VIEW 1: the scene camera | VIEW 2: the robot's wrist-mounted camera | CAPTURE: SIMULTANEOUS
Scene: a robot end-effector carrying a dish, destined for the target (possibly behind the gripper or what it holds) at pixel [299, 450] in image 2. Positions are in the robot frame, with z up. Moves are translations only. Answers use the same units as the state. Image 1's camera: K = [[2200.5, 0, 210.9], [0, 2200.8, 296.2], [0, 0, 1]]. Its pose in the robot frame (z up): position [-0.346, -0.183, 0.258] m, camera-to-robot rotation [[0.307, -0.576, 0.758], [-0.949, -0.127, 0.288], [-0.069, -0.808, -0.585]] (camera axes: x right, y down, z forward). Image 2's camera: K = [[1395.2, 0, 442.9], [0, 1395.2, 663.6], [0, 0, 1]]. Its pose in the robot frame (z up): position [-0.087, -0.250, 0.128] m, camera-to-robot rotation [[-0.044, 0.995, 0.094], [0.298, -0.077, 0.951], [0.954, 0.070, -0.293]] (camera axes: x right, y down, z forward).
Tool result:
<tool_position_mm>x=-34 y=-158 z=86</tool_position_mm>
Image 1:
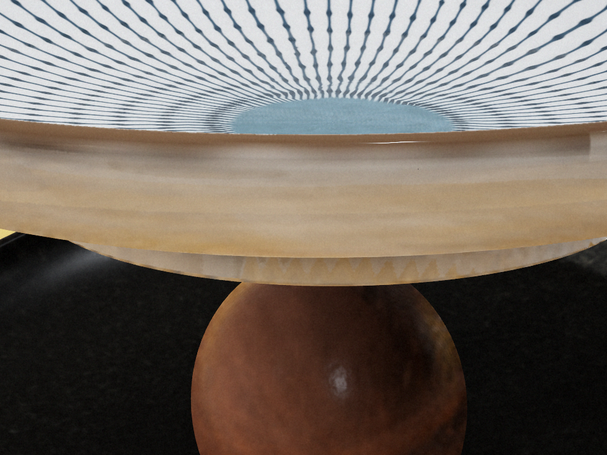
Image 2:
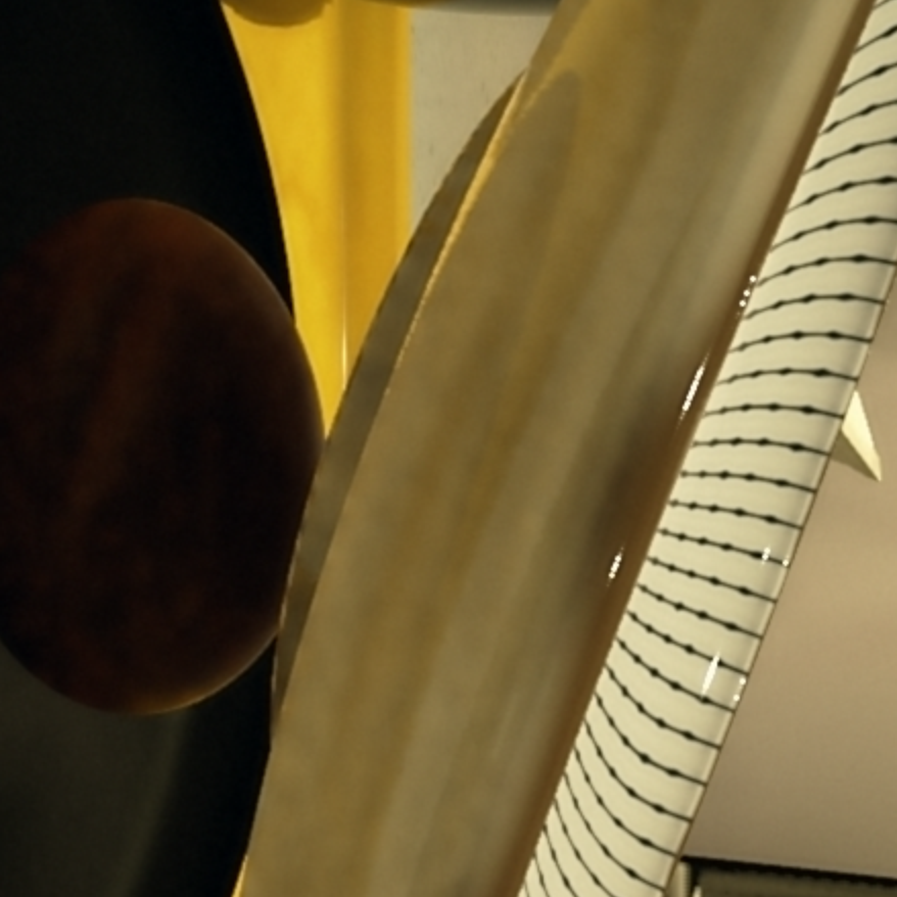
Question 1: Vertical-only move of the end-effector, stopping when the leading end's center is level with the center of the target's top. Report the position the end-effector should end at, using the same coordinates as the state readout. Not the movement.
x=-34 y=-158 z=65
